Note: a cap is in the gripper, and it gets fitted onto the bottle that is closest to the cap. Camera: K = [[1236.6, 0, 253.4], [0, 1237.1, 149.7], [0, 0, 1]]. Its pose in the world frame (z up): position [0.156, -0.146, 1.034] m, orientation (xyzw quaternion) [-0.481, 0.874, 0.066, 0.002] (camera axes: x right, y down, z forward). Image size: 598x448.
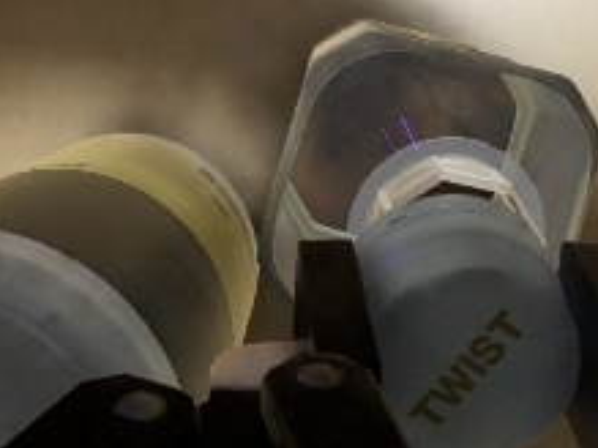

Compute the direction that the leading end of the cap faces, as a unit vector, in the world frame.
[0.23, -0.05, -0.97]

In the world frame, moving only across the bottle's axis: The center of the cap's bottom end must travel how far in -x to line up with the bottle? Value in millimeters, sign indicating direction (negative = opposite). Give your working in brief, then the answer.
Move right ≈ 2.6 mm, along [-0.54, -0.84, 0.00]
Move down in the image ≈ -4.2 mm, along [-0.84, 0.54, 0.00]
x: 2.6 × -0.54 + -4.2 × -0.84 = 2.1 mm
Answer: -2.1

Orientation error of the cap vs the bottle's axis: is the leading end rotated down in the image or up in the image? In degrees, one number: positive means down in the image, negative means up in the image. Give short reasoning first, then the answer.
Leading end at (441, 294)
20 mm back along its center line: (466, 364)
If it were straight, that would be at (454, 330)
The difference has a component of 34.3 px down in the image
At about 7.63 px/mm, that's 34.3 / 7.63 = 4.5 mm
Its back end leans asin(4.5 / 20) = 13° that way, so its leading end points up in the image
Answer: -13

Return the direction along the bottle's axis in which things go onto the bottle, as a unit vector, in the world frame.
[0.00, 0.00, -1.00]

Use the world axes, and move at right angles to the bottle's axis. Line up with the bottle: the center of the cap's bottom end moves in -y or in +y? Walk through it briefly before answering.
Move right ≈ 2.6 mm, along [-0.54, -0.84, 0.00]
Move down in the image ≈ -4.2 mm, along [-0.84, 0.54, 0.00]
y: 2.6 × -0.84 + -4.2 × 0.54 = -4.5 mm
Answer: -y

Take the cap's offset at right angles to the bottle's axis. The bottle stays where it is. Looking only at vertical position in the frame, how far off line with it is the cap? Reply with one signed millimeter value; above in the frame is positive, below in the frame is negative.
-4.2 mm

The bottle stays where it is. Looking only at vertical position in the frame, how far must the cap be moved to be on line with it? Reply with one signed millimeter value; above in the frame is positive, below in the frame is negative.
+4.2 mm

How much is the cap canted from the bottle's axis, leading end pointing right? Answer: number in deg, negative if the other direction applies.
-5
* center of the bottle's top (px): (456, 258)
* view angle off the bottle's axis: 13°
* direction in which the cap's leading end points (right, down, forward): [-0.02, -0.33, 0.94]

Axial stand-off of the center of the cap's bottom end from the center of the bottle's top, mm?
Unclear from nearly end-on: about 0 to 17 mm. A side view would settle it.
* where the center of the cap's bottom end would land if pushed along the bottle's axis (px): (438, 285)
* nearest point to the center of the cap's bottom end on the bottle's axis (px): (460, 266)
